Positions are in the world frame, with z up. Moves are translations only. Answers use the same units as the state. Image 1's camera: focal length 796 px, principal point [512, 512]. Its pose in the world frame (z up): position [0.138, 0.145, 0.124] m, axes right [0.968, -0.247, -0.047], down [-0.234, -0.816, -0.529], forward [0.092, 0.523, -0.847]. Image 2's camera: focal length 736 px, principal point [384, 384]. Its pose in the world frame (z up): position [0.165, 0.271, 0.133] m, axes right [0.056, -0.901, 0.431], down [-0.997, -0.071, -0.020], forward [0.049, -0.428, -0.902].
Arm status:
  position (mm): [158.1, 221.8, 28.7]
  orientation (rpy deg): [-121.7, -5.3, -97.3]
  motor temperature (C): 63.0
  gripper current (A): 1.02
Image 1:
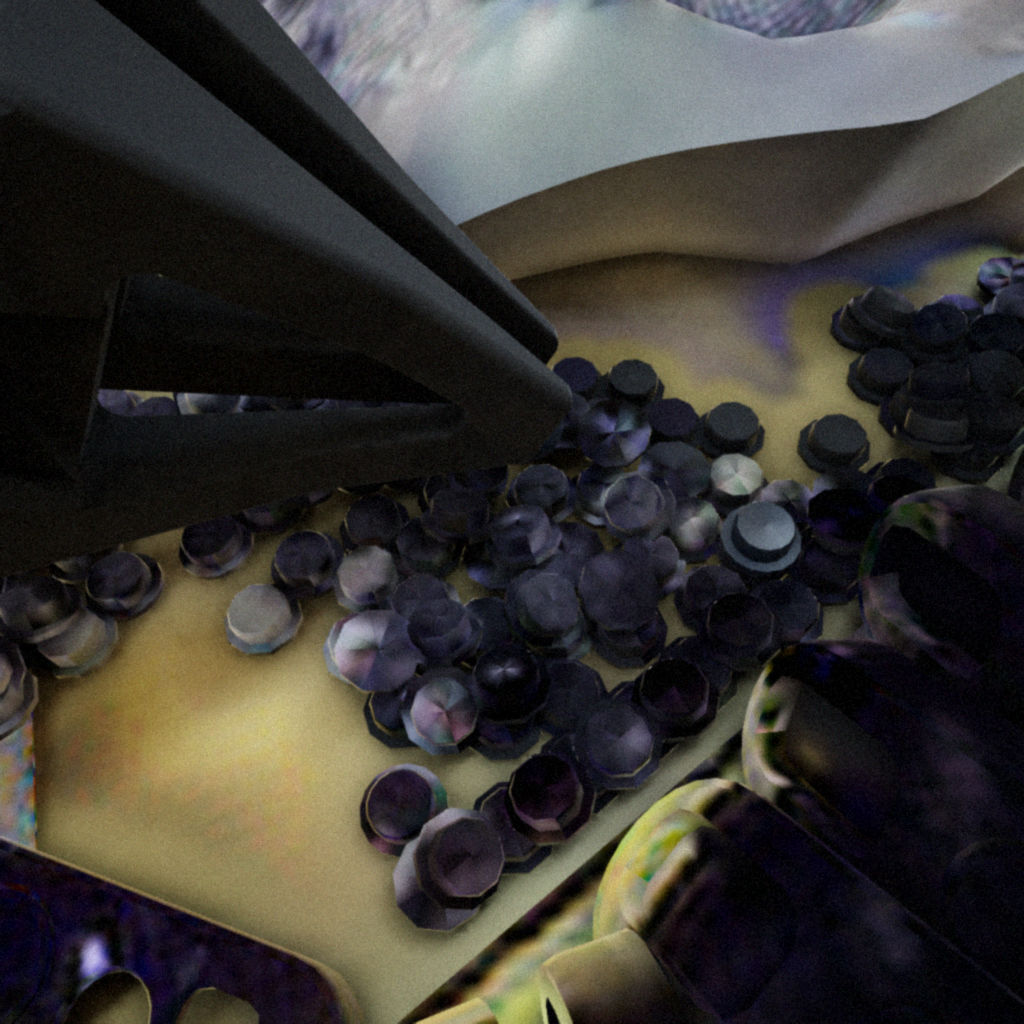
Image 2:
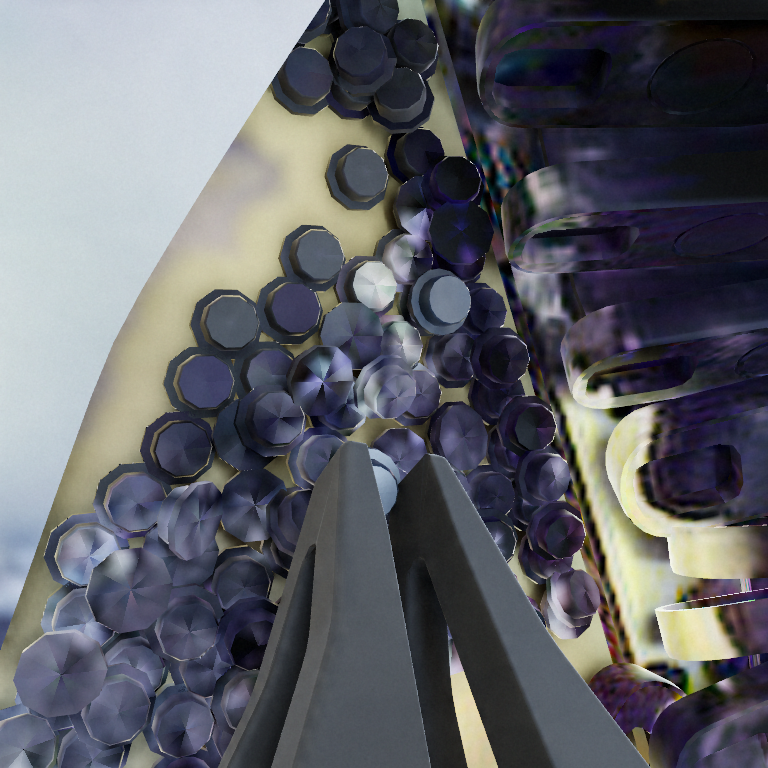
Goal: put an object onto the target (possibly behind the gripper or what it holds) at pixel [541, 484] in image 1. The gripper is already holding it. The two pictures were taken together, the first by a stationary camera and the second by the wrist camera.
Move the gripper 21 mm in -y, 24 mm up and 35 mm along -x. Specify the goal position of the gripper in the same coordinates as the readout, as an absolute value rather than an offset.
[123.1, 200.8, 52.7]
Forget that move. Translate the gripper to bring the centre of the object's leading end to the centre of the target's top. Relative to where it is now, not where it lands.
[2.7, -0.2, -15.7]
